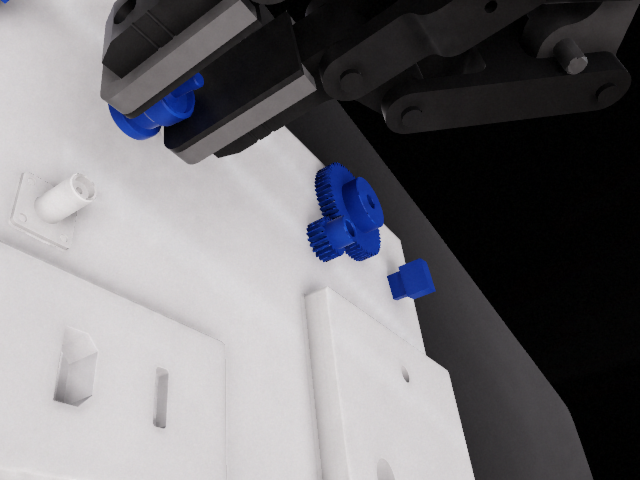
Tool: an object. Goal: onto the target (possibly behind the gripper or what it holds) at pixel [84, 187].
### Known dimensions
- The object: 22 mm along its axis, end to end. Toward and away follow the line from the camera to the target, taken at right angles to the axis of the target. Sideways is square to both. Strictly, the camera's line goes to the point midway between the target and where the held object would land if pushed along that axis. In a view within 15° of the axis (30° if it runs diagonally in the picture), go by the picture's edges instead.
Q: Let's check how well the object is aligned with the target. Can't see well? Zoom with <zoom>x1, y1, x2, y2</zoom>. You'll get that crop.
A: <zoom>0, 0, 330, 330</zoom>
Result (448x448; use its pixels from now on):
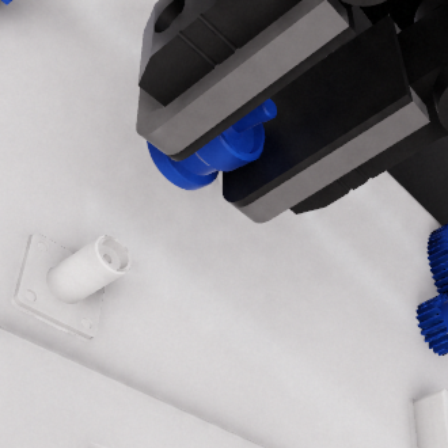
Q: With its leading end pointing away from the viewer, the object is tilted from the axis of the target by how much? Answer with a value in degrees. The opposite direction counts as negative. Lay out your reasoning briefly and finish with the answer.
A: Leading end at [178, 152]
20 mm back along its center line: [263, 110]
If it were straight, that would be at [263, 95]
The difference has a component of 7.2 px toward the viewer
At about 2.72 px/mm, that's 7.2 / 2.72 = 2.6 mm
Its tail end leans asin(2.6 / 20) = 7° that way, so its leading end points away from the viewer
Final answer: +7
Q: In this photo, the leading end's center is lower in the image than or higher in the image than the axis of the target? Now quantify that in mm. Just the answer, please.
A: 9.0 mm higher
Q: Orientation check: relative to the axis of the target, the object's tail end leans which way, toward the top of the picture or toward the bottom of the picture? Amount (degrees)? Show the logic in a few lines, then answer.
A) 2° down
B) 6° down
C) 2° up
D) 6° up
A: Leading end at [178, 152]
20 mm back along its center line: [263, 110]
If it were straight, that would be at [263, 95]
The difference has a component of 12.9 px toward the bottom of the picture
At about 6.5 px/mm, that's 12.9 / 6.5 = 2.0 mm
Its tail end leans asin(2.0 / 20) = 6° that way, so its leading end points toward the top of the picture
Final answer: B
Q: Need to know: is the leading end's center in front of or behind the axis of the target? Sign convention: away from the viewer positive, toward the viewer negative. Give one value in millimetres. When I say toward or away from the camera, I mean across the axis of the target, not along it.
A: -2.0
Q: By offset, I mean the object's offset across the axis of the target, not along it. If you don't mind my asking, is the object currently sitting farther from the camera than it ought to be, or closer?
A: closer
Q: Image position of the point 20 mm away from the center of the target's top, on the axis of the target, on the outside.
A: [187, 208]
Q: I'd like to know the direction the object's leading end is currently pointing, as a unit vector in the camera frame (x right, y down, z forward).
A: [-0.85, 0.23, 0.47]
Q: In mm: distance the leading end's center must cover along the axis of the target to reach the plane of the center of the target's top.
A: 26.7 mm
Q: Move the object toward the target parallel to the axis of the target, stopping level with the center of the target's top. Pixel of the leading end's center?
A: [78, 218]
